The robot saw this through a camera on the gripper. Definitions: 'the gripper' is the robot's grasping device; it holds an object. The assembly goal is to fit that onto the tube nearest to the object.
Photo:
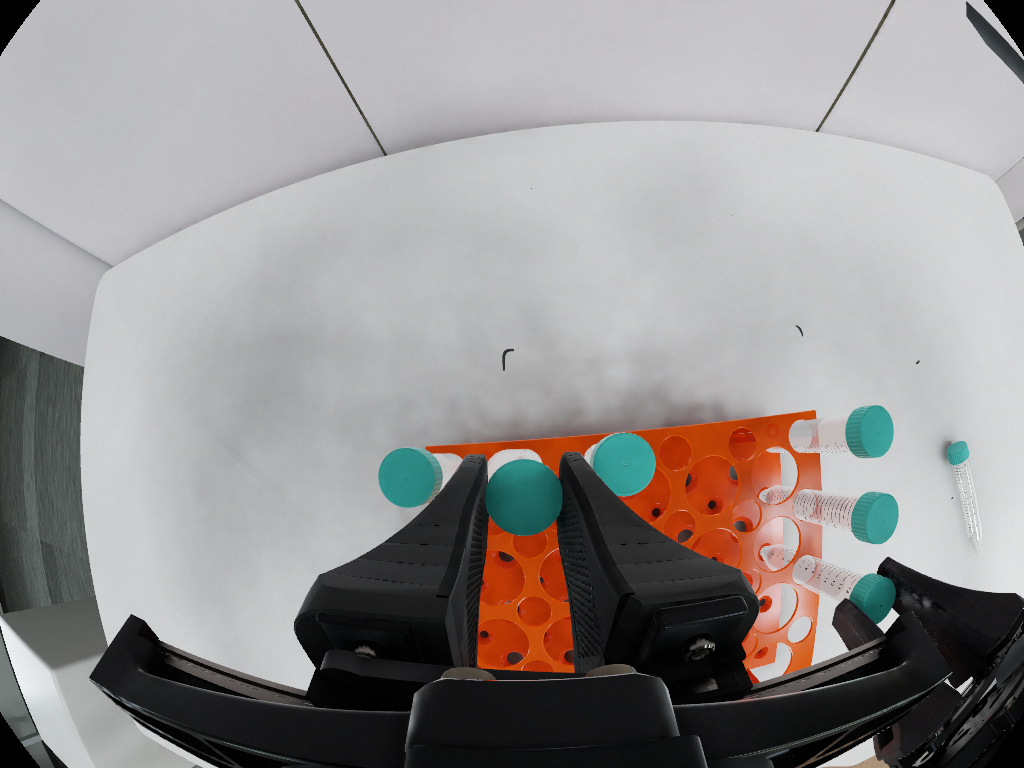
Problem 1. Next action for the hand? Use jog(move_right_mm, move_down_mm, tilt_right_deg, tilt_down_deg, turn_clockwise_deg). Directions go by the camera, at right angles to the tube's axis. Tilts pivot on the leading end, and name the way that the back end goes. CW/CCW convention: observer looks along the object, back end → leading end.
jog(-5.8, -5.2, -6, 3, 0)
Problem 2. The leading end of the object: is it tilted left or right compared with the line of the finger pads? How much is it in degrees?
0°
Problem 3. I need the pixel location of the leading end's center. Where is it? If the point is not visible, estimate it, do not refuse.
(523, 495)
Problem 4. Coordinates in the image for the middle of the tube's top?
(509, 474)
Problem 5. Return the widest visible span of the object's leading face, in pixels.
74
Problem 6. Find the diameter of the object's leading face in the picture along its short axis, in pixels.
72
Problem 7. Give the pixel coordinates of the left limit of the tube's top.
(484, 474)
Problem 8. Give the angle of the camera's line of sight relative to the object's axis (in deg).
4
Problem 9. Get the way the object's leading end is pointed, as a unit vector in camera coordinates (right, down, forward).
[0.00, 0.20, 0.98]
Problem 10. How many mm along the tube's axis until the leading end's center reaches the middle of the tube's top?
Unclear when looking along the axis: roughly 4 to 19 mm. A look from the side would settle it.
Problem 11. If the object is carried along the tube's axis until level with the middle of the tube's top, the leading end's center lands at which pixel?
(527, 490)
